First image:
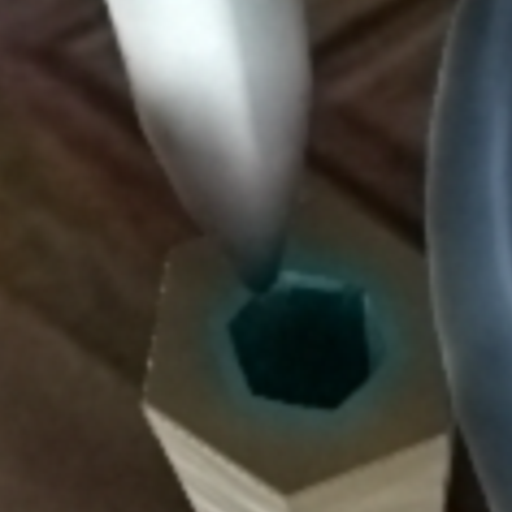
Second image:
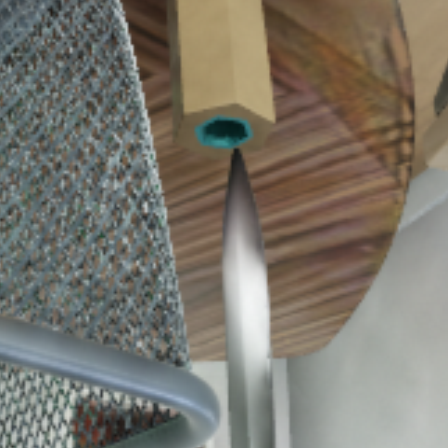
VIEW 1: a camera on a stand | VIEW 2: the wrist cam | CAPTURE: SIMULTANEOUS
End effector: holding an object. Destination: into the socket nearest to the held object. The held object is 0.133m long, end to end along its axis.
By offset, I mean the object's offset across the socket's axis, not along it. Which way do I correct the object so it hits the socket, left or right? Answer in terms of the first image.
right
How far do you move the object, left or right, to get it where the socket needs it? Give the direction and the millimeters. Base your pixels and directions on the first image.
2.1 mm right
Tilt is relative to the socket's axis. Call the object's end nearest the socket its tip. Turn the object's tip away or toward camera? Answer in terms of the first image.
away
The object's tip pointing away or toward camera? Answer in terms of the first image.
toward
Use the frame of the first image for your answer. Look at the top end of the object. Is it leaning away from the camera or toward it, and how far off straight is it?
Away from the camera, 5 degrees
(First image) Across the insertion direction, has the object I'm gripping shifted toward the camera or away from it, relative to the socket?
It has shifted away from the camera.
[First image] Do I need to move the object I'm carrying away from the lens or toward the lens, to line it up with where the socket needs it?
I need to move it toward the lens.
